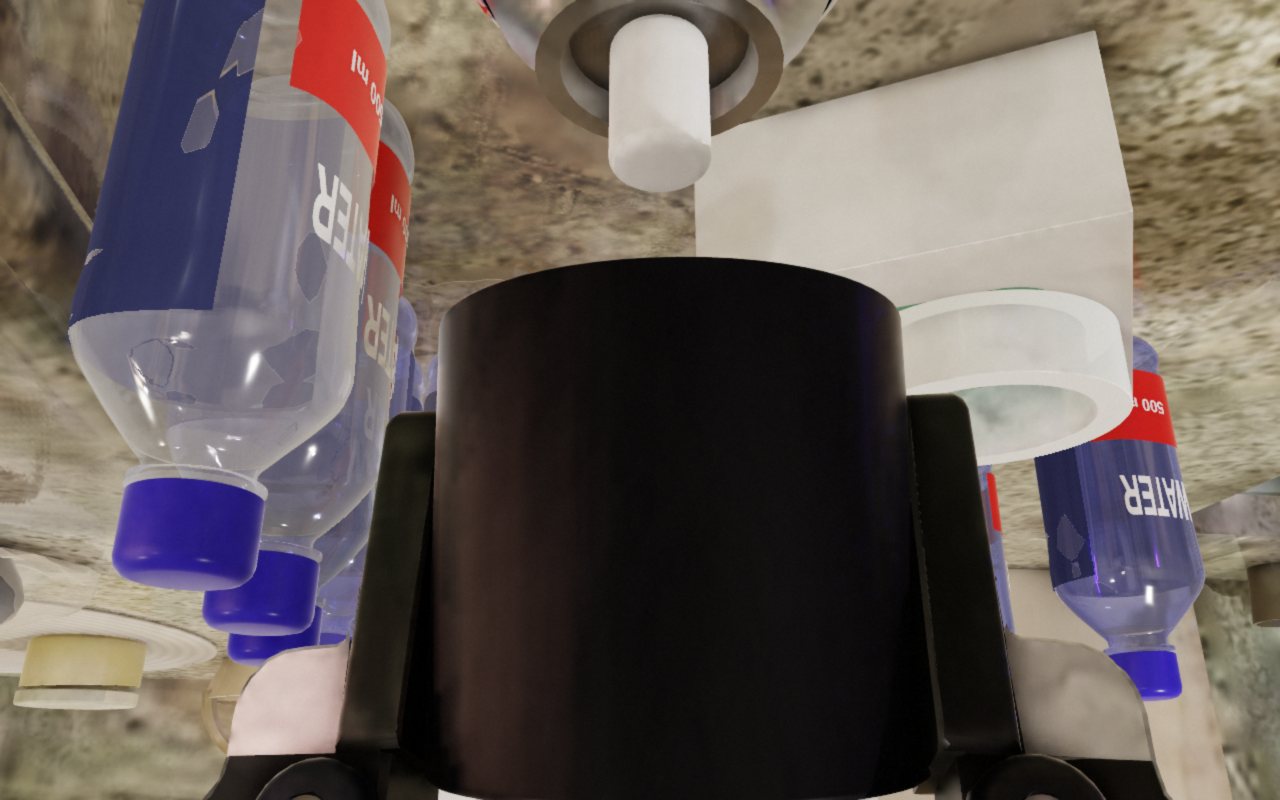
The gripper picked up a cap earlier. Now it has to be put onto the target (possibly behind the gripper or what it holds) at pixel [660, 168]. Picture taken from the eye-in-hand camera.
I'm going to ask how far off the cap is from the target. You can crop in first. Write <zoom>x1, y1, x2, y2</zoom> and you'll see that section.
<zoom>390, 0, 1060, 670</zoom>
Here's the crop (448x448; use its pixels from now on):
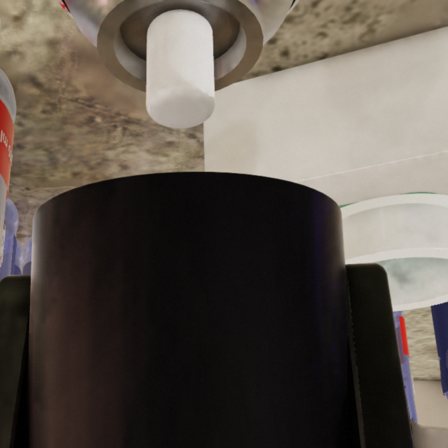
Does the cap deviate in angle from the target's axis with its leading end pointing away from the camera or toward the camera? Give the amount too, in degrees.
toward, 9°
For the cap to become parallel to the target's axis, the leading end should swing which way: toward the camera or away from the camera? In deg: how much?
away, 9°
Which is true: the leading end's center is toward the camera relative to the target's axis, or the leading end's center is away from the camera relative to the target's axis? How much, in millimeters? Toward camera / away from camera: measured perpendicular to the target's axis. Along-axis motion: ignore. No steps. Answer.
away, 5 mm
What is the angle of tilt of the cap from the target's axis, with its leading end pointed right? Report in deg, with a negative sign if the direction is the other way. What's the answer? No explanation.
0
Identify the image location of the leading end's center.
(186, 224)
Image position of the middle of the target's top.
(180, 112)
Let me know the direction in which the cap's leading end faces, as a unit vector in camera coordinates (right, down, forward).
[-0.01, -0.97, 0.23]
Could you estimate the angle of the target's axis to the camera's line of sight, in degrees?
55°
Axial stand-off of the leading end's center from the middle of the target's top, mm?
19 mm
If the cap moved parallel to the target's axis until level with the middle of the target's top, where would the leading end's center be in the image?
(185, 129)
